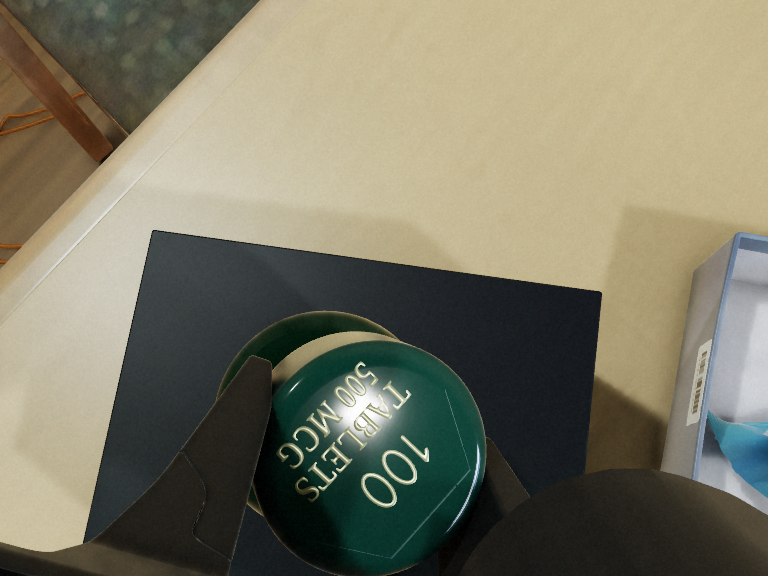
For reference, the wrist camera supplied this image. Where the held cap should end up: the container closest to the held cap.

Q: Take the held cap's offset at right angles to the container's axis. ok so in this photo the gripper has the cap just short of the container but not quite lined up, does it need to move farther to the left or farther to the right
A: farther to the left

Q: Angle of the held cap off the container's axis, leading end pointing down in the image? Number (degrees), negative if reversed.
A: -17

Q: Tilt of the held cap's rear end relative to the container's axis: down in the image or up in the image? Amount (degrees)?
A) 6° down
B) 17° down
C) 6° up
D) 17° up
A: B

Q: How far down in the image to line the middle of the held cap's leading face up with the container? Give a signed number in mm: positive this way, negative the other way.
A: -7.4
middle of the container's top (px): [309, 406]
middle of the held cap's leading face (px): [351, 438]
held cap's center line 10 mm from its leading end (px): [365, 451]
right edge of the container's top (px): [387, 405]
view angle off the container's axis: 9°
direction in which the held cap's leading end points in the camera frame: [-0.26, -0.07, 0.96]

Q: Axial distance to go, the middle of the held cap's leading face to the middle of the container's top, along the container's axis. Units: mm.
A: Can't tell exactly when looking along the axis: about 8 to 27 mm. A side view would settle it.
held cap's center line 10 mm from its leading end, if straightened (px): [347, 433]
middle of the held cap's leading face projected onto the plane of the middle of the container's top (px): [356, 443]
